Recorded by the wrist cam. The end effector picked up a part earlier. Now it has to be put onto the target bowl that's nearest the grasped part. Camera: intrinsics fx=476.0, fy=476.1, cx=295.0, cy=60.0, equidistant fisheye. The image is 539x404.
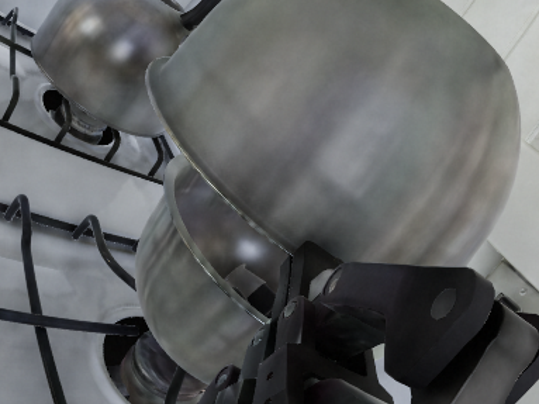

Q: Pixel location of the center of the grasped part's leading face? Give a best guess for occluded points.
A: (307, 175)
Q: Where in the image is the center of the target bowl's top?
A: (288, 246)
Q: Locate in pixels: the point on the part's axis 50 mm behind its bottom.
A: (362, 108)
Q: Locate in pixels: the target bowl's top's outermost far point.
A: (314, 212)
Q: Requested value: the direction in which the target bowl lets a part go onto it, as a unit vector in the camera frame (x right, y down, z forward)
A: [-0.62, 0.78, 0.08]
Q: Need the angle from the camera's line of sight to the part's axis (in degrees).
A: 75°
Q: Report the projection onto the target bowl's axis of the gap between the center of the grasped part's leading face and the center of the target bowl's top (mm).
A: 44.6 mm
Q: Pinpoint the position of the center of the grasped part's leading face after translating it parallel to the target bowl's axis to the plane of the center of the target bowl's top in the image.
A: (260, 229)
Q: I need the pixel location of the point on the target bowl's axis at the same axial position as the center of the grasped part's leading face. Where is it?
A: (335, 194)
